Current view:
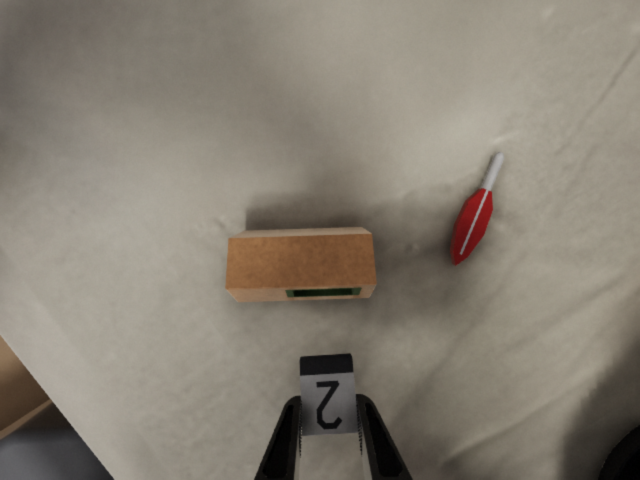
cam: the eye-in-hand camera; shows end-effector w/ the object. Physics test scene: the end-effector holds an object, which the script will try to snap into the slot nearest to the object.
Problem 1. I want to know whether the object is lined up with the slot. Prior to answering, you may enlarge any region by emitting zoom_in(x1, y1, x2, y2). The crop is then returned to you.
zoom_in(240, 220, 460, 440)
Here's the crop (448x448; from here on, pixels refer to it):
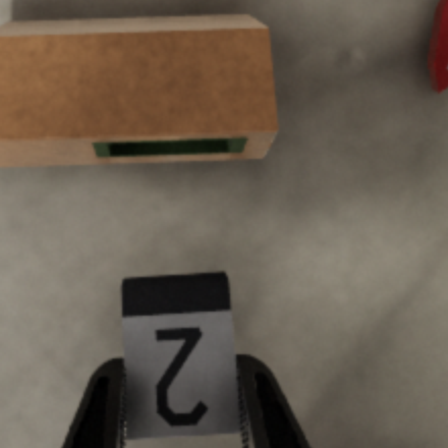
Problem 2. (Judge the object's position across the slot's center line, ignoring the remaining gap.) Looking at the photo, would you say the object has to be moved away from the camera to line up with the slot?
No
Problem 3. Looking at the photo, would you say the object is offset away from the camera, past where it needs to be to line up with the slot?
Yes
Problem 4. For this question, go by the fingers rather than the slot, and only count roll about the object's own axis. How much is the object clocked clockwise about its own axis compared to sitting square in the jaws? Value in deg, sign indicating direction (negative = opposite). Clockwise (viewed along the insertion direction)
-1.1
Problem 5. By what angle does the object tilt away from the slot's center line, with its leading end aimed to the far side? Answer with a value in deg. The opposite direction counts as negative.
0.3
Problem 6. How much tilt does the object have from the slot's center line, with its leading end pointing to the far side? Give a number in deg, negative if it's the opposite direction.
0.3
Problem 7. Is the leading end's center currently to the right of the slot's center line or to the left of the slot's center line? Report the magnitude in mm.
Left, 0.1 mm
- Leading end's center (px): [174, 275]
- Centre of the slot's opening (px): [170, 147]
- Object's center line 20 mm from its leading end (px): [179, 363]
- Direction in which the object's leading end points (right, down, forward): [-0.06, -0.92, 0.38]
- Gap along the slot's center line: 30.5 mm
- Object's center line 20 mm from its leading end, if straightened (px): [177, 364]
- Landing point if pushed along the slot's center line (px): [169, 154]
